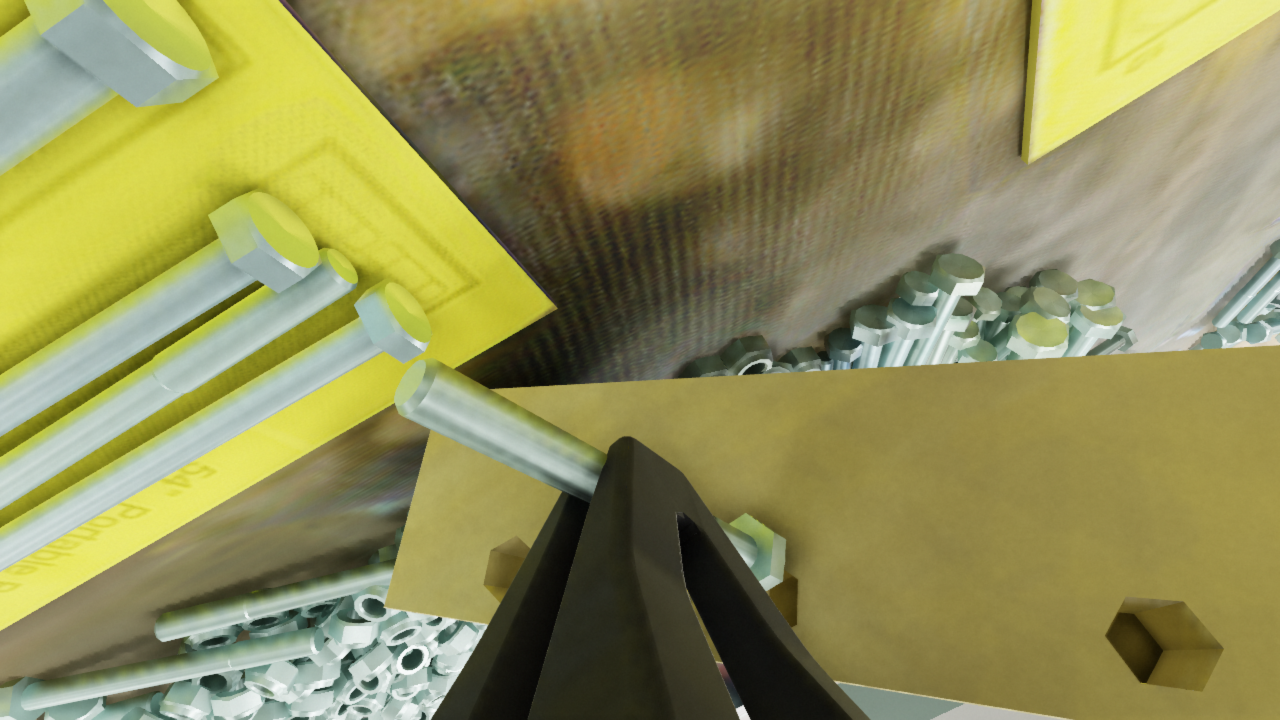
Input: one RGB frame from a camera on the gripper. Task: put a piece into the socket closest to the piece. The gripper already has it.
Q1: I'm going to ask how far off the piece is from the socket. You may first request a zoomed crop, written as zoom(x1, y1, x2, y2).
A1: zoom(490, 370, 840, 720)
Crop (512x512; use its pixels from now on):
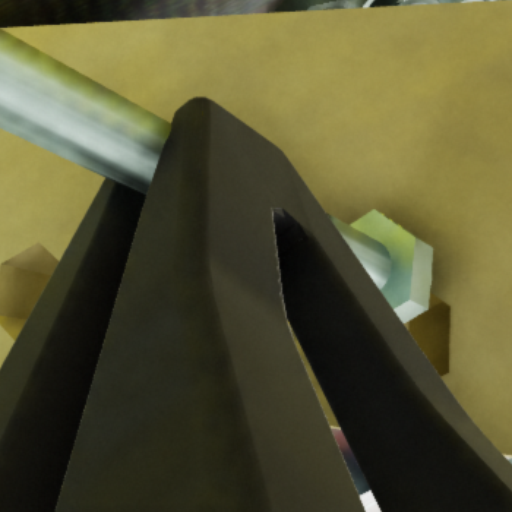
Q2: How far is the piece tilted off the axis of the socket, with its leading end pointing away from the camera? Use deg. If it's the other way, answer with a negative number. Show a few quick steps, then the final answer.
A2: Leading end at (389, 278)
50 mm back along its center line: (112, 136)
If it were straight, that would be at (226, 202)
The difference has a component of 144.6 px away from the camera
At about 9.39 px/mm, that's 144.6 / 9.39 = 15.4 mm
Its tail end leans asin(15.4 / 50) = 18° that way, so its leading end points toward the camera
Answer: -18
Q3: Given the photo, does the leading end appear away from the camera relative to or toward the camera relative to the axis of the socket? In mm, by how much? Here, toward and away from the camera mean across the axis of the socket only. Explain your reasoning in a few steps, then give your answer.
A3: Leading end at (389, 278), socket at (396, 333)
Gap along the axis ≈ 2.6 mm
Pushed straight in, it lands at (395, 281)
Its miss has a component of 15.7 px away from the camera
Scale that way ≈ 7.67 px/mm
Offset = 15.7 / 7.67 = 2.0 mm
Answer: 2.0 mm away
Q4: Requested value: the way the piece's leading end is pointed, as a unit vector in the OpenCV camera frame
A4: [0.65, 0.47, 0.60]
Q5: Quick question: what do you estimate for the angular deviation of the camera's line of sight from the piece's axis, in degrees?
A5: 35
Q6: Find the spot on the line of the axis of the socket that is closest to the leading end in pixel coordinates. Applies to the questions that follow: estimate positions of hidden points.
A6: (391, 331)
